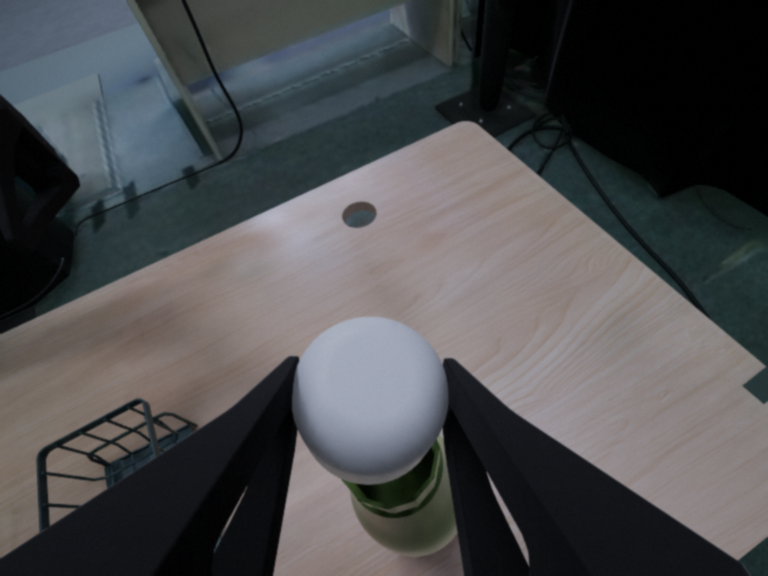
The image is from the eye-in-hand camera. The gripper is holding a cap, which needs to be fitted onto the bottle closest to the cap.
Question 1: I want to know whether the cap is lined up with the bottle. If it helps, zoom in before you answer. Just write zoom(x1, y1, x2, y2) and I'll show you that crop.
zoom(250, 286, 540, 576)
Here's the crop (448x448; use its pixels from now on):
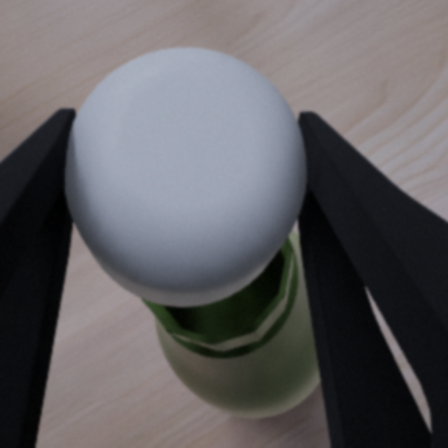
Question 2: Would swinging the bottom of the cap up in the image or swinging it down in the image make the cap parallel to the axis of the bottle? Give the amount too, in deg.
0.7° down
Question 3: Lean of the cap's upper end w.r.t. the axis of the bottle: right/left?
right
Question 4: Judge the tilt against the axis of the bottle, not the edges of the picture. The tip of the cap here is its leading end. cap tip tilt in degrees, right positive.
-9.8
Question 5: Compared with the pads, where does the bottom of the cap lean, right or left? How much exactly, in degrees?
0.8° left
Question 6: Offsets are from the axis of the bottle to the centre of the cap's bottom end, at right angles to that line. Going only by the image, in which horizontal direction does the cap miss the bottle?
Leftward
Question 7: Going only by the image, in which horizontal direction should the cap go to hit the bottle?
Rightward
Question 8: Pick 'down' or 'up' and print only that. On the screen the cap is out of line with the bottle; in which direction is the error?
up
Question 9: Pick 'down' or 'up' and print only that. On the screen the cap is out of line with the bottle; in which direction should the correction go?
down
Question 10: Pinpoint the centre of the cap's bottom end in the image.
(184, 190)
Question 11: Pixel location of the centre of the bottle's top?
(211, 253)
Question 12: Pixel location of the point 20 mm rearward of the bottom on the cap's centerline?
(187, 160)
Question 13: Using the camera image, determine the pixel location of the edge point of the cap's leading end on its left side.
(78, 188)
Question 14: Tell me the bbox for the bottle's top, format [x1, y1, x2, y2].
[132, 173, 290, 344]
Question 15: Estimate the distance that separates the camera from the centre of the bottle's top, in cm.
15.7 cm
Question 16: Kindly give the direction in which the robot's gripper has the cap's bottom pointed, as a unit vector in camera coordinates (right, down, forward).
[-0.06, 0.52, 0.85]
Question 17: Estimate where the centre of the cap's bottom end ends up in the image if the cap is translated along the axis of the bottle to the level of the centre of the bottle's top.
(200, 220)
